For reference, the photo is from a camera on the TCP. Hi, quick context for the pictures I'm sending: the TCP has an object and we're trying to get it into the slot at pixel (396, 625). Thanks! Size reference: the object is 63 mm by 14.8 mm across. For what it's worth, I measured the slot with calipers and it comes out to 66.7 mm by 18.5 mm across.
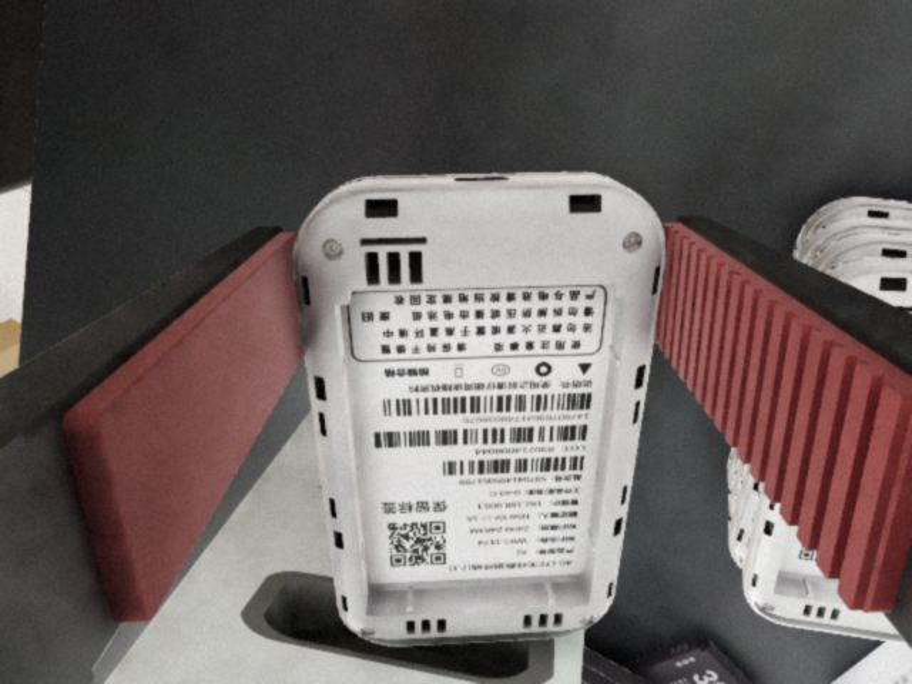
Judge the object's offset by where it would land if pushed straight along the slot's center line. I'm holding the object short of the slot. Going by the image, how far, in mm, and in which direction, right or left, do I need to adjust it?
19.3 mm, left

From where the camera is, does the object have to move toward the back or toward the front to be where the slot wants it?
back

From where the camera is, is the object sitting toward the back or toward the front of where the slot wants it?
front

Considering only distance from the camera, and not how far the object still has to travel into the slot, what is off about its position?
It is too close to the camera

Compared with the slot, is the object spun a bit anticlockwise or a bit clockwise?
anticlockwise

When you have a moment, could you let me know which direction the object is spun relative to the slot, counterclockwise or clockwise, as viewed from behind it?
Counterclockwise
